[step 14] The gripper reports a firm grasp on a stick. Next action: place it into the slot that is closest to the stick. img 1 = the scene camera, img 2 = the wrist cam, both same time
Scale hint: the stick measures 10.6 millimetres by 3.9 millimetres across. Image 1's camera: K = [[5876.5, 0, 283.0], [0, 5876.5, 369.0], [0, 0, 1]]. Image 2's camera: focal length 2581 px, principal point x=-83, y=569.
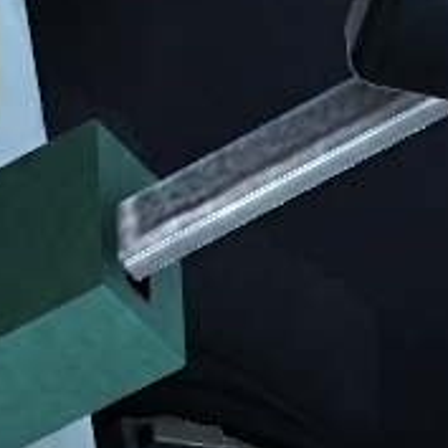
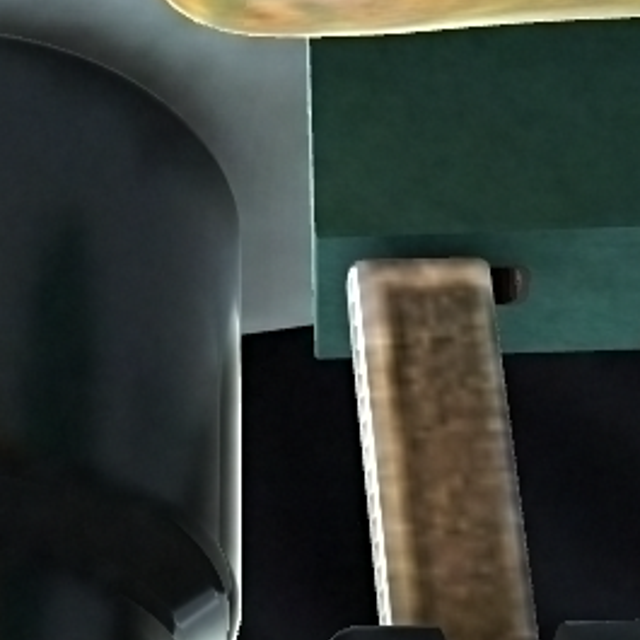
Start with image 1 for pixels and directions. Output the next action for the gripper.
Swing the stick's rear end 3° to the near side, pivoting on its leading end. Turn it 4° counterclockwise, as seen from its rear end. Shift the stick 1.8 mm toward the bottom of the picture and 4.5 mm to the far side. Then push it straight in.
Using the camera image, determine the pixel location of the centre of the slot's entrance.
x=136, y=255
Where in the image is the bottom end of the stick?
x=123, y=244
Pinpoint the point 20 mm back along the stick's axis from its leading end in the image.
x=274, y=163
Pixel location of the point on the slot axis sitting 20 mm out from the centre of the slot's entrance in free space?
x=284, y=178
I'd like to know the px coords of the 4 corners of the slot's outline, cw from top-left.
x=122, y=206, x=147, y=230, x=150, y=304, x=125, y=280
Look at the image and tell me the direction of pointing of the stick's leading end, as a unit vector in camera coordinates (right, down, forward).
[-0.84, 0.44, 0.33]
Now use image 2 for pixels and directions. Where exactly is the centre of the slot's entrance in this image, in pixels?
x=443, y=288
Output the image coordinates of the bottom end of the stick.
x=416, y=268
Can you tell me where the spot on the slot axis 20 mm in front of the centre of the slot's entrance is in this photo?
x=456, y=507
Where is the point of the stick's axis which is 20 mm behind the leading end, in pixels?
x=442, y=494
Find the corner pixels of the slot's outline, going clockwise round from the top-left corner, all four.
x=368, y=271, x=522, y=266, x=518, y=303, x=367, y=308
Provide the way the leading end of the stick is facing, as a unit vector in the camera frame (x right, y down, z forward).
[0.00, -0.87, 0.49]
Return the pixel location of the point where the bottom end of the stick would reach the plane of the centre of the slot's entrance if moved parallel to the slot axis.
x=415, y=255
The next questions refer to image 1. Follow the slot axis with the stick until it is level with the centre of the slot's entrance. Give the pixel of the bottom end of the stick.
x=114, y=249
